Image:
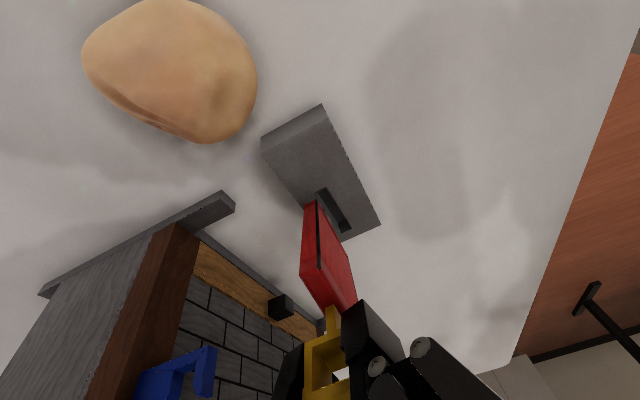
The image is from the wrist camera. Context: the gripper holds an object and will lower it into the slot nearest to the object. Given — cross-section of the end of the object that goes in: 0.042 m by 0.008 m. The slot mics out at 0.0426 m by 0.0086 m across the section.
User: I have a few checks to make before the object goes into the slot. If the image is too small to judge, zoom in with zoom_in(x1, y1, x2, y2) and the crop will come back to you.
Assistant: zoom_in(140, 30, 510, 400)
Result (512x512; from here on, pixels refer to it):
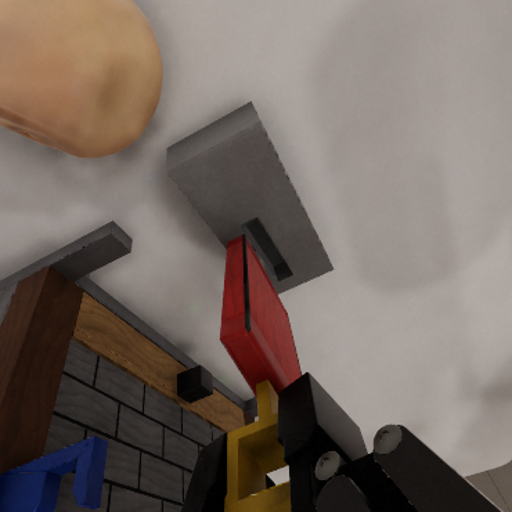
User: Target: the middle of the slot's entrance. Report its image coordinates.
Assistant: [268, 252]
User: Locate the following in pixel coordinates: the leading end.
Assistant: [258, 278]
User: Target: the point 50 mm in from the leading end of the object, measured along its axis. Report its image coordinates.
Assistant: [267, 352]
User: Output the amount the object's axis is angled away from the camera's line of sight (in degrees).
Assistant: 26°
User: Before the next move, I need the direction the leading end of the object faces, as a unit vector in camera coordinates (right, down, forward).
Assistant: [-0.03, -0.34, 0.94]
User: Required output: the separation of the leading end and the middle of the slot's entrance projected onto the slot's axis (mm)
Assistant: 14.8 mm
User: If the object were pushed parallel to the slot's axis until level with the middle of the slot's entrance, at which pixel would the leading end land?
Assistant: [252, 254]
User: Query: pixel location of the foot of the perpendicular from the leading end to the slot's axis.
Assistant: [275, 275]
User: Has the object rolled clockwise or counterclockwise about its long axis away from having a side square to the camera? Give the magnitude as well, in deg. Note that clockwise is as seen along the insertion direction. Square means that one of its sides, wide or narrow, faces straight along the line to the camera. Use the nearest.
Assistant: Counterclockwise, 20°
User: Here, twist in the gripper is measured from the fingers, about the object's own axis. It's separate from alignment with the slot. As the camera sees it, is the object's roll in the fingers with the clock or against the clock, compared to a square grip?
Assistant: with the clock
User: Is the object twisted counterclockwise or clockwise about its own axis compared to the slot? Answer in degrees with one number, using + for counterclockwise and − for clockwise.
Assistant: -1
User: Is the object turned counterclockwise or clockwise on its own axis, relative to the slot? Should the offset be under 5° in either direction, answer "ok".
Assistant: ok
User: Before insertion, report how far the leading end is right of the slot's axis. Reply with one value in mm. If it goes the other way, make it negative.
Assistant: -7.2
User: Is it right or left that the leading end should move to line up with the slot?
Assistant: Right
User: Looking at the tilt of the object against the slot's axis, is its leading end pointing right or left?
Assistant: Right
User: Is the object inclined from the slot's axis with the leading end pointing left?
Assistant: No
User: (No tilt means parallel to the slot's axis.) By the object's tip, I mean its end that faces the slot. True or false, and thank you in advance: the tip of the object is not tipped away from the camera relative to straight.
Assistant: False
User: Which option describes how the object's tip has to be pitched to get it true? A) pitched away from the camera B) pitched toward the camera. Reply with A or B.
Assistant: B
